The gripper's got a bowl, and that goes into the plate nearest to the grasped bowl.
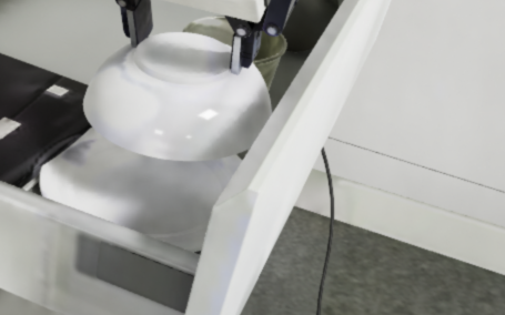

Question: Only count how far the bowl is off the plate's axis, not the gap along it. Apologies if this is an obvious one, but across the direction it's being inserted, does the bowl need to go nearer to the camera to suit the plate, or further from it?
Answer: nearer
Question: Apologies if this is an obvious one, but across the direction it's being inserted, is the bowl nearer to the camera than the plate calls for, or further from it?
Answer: further
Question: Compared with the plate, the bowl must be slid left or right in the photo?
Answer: Left
